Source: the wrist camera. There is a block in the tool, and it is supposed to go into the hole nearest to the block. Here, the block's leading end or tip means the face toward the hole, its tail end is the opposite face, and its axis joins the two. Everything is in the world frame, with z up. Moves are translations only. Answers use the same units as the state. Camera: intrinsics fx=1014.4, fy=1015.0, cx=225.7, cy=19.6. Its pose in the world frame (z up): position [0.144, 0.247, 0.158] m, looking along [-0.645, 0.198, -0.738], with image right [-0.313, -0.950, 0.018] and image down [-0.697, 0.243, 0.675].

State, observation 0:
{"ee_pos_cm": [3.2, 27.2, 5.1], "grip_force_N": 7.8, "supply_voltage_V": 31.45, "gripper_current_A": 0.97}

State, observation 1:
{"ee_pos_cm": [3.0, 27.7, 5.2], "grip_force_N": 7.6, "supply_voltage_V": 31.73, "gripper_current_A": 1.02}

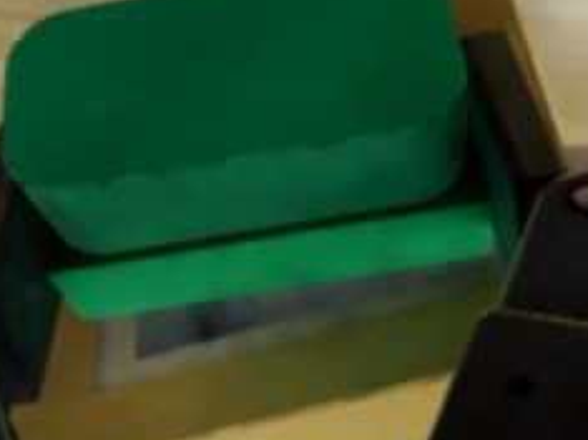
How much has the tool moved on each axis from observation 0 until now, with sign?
[-0.2, 0.5, 0.1]
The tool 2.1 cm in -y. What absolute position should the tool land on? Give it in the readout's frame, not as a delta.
[3.0, 25.6, 5.2]
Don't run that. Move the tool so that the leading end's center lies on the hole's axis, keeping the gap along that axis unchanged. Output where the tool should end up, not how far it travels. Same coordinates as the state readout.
[3.0, 27.7, 5.0]
